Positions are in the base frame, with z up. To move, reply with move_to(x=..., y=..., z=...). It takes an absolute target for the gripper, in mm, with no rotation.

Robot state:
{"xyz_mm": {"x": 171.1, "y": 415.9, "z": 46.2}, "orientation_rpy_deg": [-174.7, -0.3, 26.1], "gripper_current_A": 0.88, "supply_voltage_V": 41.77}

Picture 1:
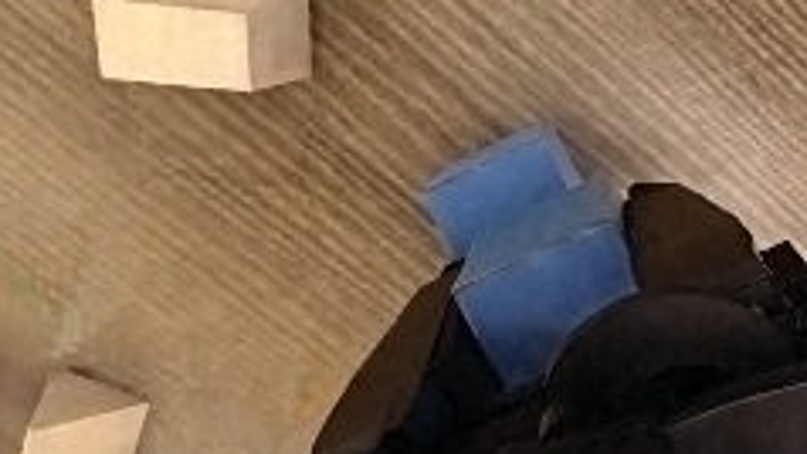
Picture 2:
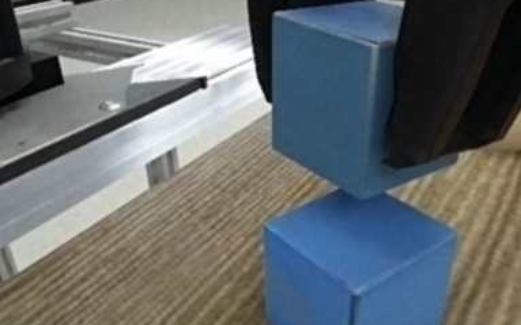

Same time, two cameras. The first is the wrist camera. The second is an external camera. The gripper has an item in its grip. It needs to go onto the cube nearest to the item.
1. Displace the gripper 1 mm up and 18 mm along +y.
move_to(x=171.1, y=433.9, z=47.2)

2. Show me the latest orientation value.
[-174.7, -0.3, 26.1]
